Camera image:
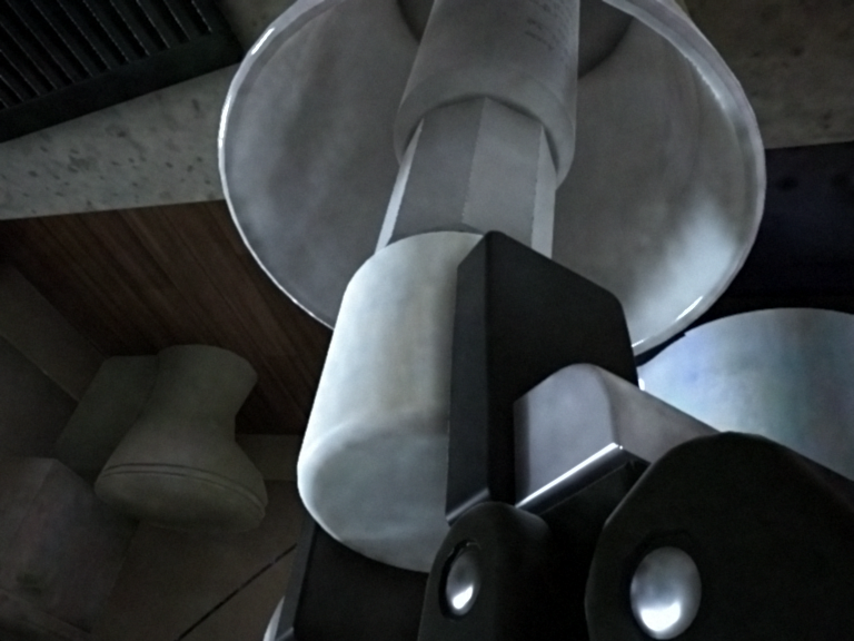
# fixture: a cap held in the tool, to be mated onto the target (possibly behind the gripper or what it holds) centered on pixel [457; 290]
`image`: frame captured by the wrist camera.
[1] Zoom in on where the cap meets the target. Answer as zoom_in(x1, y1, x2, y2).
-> zoom_in(280, 80, 760, 560)
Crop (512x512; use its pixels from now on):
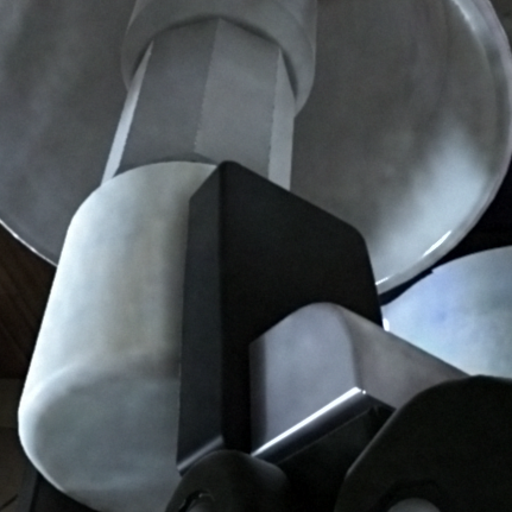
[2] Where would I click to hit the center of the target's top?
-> [189, 224]
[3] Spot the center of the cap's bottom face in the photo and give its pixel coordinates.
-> [185, 253]
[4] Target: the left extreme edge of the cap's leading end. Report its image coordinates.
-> [69, 236]
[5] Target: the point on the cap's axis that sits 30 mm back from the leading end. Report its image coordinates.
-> [166, 428]
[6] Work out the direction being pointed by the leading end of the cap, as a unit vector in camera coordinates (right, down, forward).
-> [0.10, -0.67, 0.74]
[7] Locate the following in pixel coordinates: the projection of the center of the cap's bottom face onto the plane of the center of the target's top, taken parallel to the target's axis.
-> [189, 227]
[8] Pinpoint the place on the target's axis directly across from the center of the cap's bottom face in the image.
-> [184, 250]
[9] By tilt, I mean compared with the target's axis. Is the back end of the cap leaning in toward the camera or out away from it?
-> toward
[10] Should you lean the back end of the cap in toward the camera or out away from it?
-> away
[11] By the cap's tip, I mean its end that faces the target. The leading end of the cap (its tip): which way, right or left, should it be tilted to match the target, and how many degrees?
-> Right, 2.6°
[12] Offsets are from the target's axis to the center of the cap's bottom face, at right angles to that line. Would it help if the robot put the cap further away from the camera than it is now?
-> No
